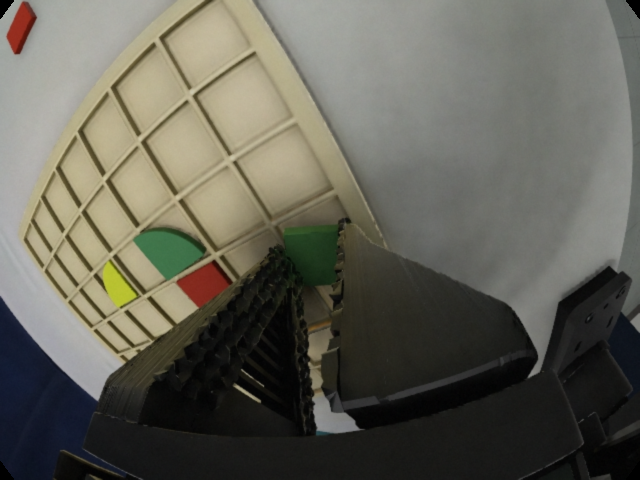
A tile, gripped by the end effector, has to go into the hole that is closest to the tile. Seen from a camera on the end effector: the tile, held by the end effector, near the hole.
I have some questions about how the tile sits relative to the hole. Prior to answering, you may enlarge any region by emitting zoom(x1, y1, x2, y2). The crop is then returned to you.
zoom(220, 180, 400, 360)
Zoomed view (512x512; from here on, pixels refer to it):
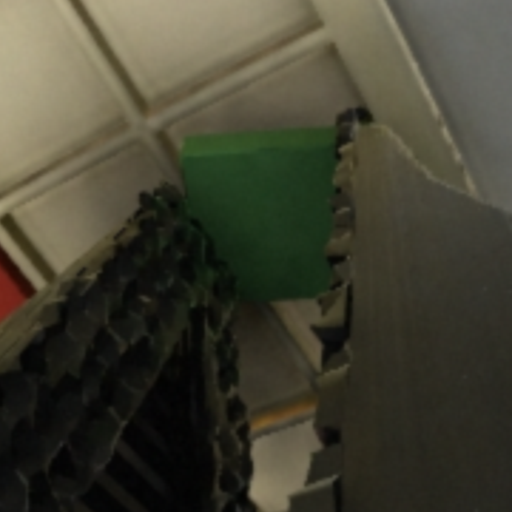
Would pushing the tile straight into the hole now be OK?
Not yet. Tilt the tile's rear end 5° nearer to the camera, pivoting on its leading end. Turn it 24° anticlockwise, as seen from its rear end. Shift the tile 4.2 mm nearer to the camera. Then guide it straight in.
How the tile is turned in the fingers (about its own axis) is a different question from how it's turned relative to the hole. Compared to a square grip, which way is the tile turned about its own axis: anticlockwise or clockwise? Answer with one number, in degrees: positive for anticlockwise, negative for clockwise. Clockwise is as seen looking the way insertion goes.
-18
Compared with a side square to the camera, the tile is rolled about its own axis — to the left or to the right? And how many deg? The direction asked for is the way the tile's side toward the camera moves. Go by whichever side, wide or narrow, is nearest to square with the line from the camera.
4° left
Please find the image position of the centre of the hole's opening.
(289, 169)
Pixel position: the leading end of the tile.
(289, 209)
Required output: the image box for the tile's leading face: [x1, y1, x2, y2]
[182, 121, 383, 283]
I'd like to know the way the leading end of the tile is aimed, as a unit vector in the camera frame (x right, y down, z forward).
[0.00, -0.56, 0.83]
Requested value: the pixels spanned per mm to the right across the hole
7.2
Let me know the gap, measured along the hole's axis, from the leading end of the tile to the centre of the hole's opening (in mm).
3.6
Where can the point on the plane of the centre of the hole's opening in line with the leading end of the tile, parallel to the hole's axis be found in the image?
(289, 195)
